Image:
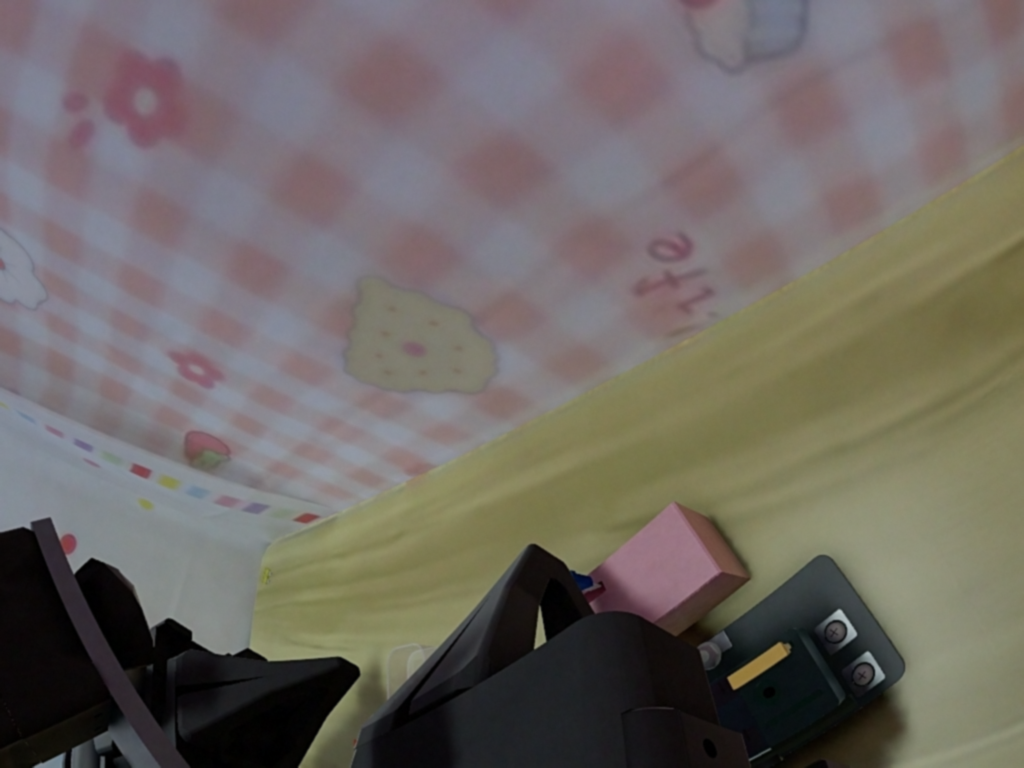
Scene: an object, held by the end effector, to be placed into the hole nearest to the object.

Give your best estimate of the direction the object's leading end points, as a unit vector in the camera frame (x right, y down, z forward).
[0.71, 0.42, 0.56]
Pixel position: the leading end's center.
(585, 592)
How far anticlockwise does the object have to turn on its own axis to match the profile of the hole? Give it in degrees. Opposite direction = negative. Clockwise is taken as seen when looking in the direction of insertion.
15.5
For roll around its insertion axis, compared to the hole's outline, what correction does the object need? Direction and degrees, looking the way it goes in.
Counterclockwise 15.5°
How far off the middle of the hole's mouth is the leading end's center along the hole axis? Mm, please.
0.1 mm
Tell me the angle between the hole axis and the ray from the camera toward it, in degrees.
37.6°
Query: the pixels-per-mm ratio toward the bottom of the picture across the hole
2.9
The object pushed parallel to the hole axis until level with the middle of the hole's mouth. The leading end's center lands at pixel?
(585, 592)
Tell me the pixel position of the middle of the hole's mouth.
(584, 600)
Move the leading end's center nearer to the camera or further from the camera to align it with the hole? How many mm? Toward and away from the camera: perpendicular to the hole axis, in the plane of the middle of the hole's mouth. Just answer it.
nearer, 0.1 mm
